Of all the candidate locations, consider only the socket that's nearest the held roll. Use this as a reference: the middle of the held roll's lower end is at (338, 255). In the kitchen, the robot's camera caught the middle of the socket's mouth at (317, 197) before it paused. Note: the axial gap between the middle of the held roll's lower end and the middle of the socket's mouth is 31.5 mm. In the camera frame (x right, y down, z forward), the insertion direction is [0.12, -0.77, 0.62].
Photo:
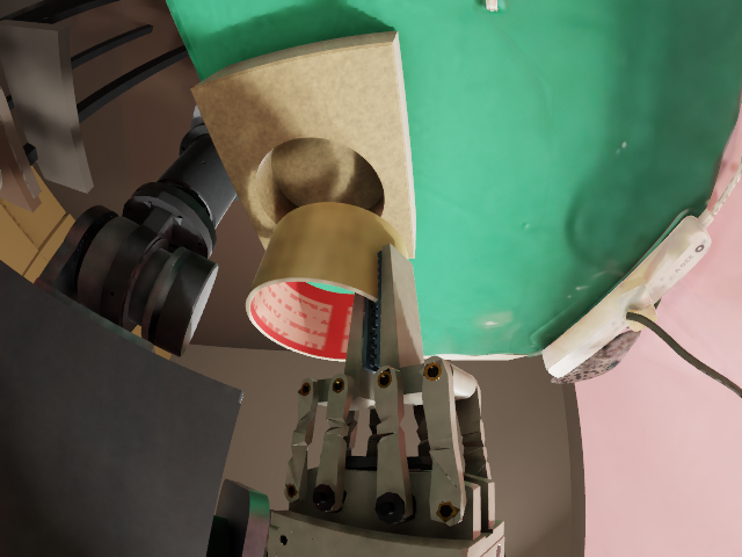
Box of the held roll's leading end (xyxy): [272, 201, 407, 295]
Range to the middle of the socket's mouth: 20.5 cm
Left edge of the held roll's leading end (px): (272, 236)
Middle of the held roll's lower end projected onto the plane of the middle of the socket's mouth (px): (347, 220)
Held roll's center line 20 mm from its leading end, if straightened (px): (332, 282)
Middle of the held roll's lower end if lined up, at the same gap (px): (304, 230)
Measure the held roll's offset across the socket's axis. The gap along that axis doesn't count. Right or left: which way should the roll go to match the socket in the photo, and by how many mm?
Left, 22.9 mm
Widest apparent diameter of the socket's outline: 132 px
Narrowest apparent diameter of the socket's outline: 103 px
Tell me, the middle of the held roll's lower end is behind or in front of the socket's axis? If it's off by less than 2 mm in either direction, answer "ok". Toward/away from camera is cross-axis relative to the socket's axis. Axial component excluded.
Behind
